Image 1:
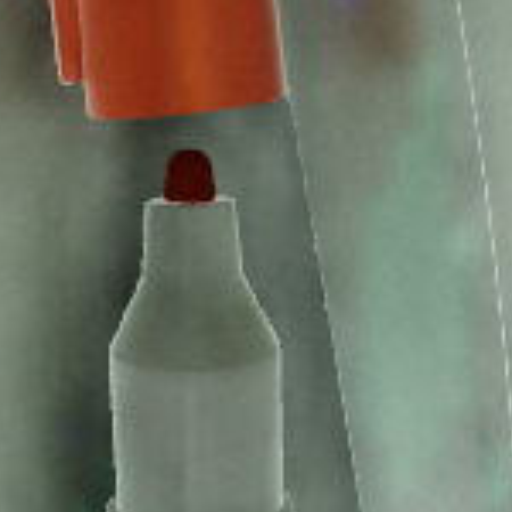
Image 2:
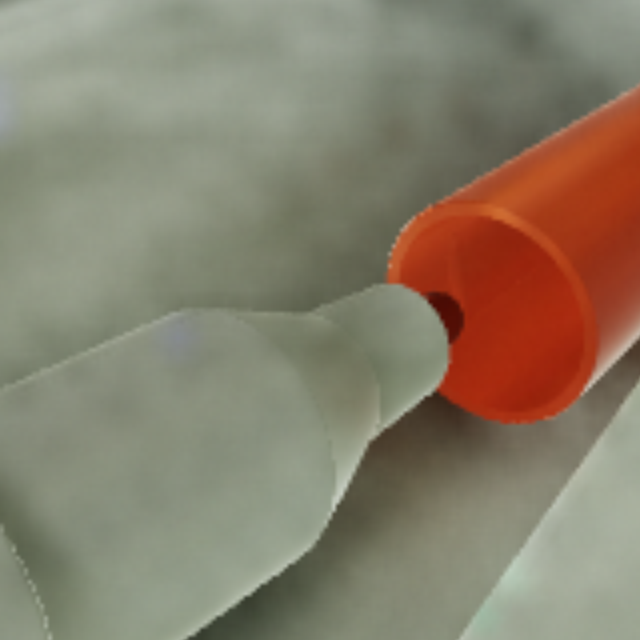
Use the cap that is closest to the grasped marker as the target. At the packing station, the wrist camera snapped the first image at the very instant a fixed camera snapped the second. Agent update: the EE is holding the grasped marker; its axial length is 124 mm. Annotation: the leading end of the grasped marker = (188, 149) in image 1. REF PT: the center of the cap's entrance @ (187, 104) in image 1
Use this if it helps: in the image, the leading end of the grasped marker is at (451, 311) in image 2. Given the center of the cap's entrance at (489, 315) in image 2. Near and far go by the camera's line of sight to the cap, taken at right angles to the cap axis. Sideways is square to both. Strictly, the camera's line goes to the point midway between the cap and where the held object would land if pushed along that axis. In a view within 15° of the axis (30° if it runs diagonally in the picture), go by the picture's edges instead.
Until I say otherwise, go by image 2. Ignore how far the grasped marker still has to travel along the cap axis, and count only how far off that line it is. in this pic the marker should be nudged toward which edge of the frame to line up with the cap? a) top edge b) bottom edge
b
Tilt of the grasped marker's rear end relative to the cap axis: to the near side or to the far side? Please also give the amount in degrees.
Far side, 1°
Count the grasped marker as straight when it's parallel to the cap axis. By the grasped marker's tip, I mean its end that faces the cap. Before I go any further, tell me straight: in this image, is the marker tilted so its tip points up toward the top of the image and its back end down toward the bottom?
No
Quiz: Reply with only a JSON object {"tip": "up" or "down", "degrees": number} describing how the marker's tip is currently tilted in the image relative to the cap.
{"tip": "down", "degrees": 6}
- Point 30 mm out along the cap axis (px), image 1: (224, 449)
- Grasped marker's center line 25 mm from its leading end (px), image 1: (197, 450)
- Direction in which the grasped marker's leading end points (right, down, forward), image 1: [-0.02, -0.99, -0.11]
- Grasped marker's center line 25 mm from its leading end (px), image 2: (47, 540)
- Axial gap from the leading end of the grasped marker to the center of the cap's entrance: 3 mm
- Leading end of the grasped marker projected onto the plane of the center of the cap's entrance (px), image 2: (484, 286)
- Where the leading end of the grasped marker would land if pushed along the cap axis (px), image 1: (184, 106)
